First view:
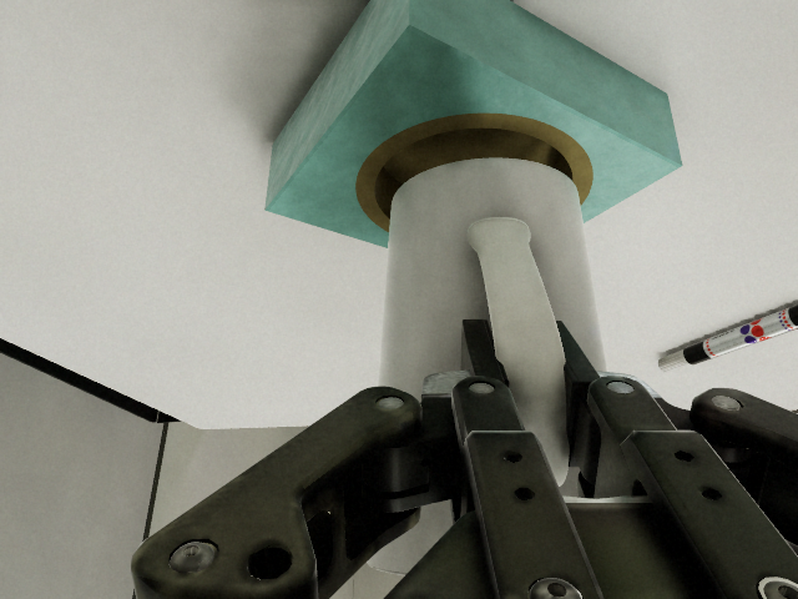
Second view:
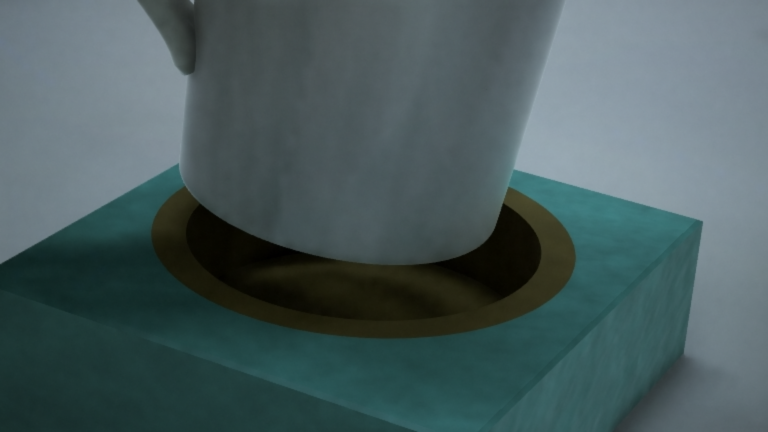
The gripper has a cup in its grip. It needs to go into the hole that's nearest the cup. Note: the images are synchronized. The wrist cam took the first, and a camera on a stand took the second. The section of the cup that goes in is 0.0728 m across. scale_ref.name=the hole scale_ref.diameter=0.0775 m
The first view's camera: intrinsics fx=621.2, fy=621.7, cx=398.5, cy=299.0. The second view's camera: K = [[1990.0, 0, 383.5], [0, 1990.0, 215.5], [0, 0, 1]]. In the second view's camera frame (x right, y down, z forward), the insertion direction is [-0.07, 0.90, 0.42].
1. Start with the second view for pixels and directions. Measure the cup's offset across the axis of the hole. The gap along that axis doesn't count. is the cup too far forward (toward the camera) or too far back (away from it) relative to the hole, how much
too far back, 2.8 mm
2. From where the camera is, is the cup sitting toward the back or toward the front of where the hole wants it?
back
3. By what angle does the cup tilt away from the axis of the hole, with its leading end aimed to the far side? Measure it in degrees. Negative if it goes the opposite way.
-1
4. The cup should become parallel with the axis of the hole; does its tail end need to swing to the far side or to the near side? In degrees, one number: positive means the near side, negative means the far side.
1
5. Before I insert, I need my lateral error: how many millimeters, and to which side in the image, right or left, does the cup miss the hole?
6.4 mm, left
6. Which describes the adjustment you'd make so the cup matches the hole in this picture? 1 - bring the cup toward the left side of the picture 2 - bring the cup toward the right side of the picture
2
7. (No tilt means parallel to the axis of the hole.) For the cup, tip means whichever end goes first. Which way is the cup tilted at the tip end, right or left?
Left
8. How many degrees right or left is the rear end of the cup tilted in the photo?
7° right.
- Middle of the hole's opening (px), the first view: (472, 192)
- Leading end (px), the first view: (483, 203)
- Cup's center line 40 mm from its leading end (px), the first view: (487, 303)
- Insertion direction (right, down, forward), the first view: [0.01, -0.91, 0.41]
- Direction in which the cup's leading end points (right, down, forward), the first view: [0.00, -0.96, 0.29]
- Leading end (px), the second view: (337, 192)
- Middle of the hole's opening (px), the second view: (364, 236)
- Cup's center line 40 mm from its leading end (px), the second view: (373, 21)
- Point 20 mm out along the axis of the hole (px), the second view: (370, 152)
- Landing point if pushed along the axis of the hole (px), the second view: (335, 229)
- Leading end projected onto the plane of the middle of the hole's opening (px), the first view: (482, 183)
